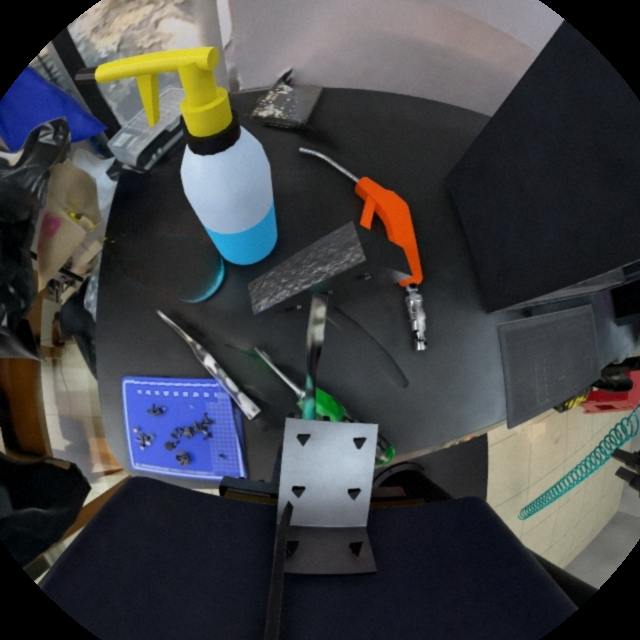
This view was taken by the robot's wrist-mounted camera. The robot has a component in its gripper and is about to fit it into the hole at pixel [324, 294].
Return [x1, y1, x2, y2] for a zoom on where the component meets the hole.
[270, 260, 370, 360]
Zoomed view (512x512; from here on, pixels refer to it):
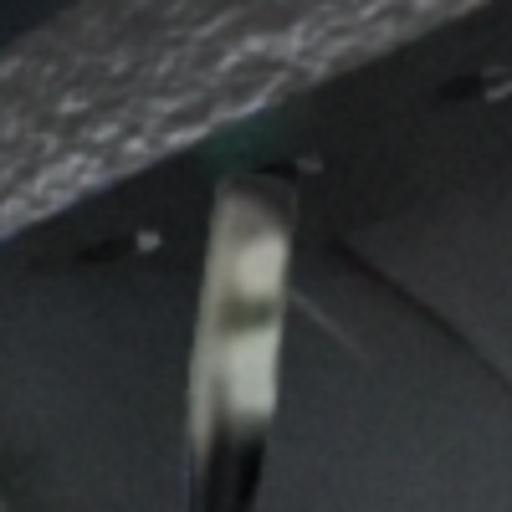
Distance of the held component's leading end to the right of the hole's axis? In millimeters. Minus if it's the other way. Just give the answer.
-3.2
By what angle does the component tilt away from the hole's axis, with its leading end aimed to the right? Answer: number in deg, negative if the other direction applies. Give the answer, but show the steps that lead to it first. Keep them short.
Leading end at (257, 183)
30 mm back along its center line: (229, 394)
If it were straight, that would be at (311, 390)
The difference has a component of 80.6 px to the left
At about 7.35 px/mm, that's 80.6 / 7.35 = 11.0 mm
Its rear end leans asin(11.0 / 30) = 22° that way, so its leading end points to the right
Answer: 22
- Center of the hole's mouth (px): (278, 176)
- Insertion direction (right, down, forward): [-0.25, -0.96, 0.15]
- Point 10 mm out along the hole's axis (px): (295, 238)
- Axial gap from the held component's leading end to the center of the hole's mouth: 4.2 mm
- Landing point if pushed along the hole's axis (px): (250, 155)
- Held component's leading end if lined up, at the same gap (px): (285, 201)
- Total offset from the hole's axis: 16.6 mm
